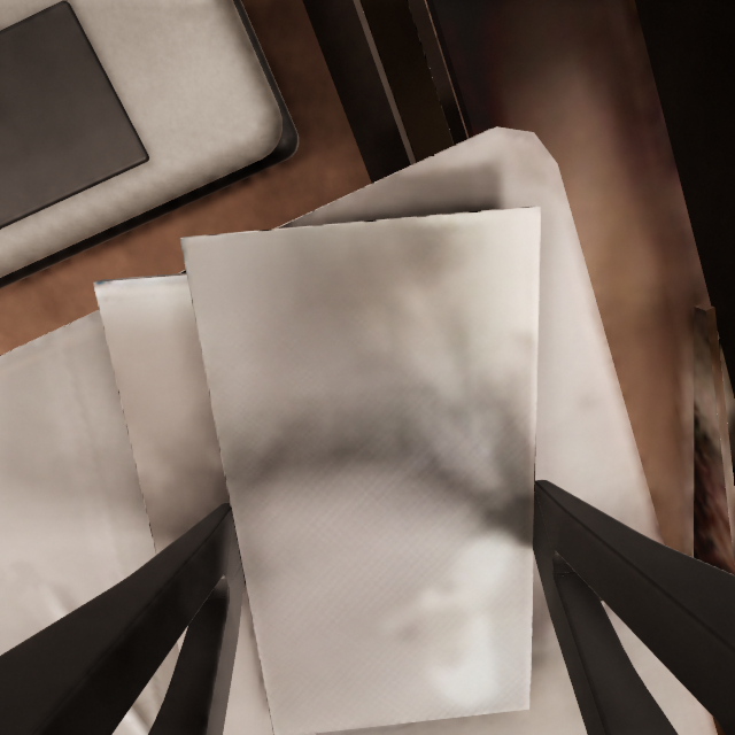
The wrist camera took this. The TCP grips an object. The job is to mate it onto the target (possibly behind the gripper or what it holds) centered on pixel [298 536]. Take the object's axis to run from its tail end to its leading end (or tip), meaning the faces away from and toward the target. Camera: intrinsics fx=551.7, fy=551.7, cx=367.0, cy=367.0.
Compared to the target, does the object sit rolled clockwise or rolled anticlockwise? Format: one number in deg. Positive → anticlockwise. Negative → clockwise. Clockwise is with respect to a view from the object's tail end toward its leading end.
0.6
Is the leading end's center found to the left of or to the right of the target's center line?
right
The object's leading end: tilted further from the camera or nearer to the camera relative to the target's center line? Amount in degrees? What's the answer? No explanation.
nearer, 0.3 degrees
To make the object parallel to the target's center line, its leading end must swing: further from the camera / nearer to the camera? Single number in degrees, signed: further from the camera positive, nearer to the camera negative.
0.3
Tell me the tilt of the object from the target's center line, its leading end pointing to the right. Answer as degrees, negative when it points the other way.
1.0
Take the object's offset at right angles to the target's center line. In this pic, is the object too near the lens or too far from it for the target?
Too near
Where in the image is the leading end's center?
[384, 507]
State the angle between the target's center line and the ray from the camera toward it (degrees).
35.6 degrees
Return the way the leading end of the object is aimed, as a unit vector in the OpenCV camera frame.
[-0.06, -0.32, 0.94]
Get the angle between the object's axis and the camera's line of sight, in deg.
33.5 degrees
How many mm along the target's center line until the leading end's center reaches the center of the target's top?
3.3 mm
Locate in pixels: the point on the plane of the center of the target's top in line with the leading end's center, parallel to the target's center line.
[383, 498]
